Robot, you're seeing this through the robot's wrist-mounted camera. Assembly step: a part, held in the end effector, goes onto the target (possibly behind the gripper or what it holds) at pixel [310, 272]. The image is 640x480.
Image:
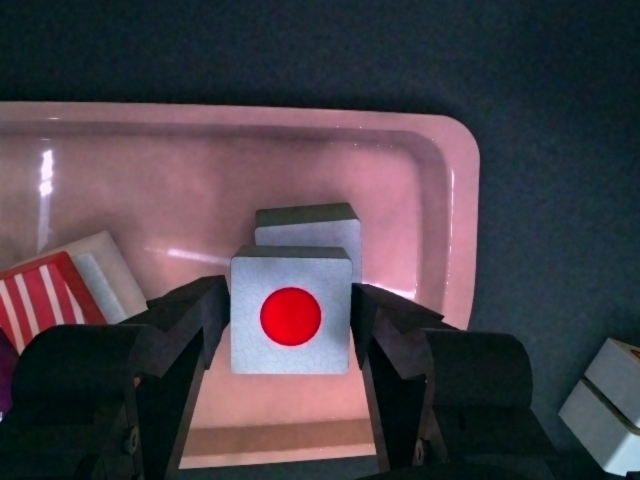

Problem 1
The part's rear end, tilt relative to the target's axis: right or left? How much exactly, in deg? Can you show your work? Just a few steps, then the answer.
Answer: Leading end at [291, 298]
20 mm back along its center line: [290, 315]
If it were straight, that would be at [294, 328]
The difference has a component of 2.0 px left
At about 3.26 px/mm, that's 2.0 / 3.26 = 0.6 mm
Its rear end leans asin(0.6 / 20) = 2° that way, so its leading end points right
Answer: left, 2 deg
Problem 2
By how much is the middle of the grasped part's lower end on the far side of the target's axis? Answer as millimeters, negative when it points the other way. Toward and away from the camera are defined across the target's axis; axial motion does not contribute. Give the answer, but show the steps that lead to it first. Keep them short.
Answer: Leading end at [291, 298], target at [310, 272]
Gap along the axis ≈ 5.1 mm
Pushed straight on, it lands at [290, 291]
Its miss has a component of 15.1 px away from the camera
Scale that way ≈ 2.55 px/mm
Offset = 15.1 / 2.55 = 5.9 mm
Answer: +5.9
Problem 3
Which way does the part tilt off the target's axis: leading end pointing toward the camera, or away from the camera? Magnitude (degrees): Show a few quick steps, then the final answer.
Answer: If it were straight, the part would be seen about 27° from end-on
It's seen about 16° from end-on
Its rear end leans 27 - 16 = 11° toward the camera, so its leading end points away from the camera
Answer: away, 11 deg
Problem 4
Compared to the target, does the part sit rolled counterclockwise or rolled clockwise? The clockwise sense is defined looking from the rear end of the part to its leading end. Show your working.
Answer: Across its leading end, its midline runs from [238, 297] to [344, 299]
Matched to the target, that would run from [238, 302] to [344, 294]
So it's rolled about 6° clockwise
Answer: clockwise
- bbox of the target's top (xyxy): [252, 218, 363, 324]
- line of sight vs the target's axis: 25 deg
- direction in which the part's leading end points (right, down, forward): [-0.05, -0.15, 0.99]
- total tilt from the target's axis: 12 deg
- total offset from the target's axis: 10.1 mm
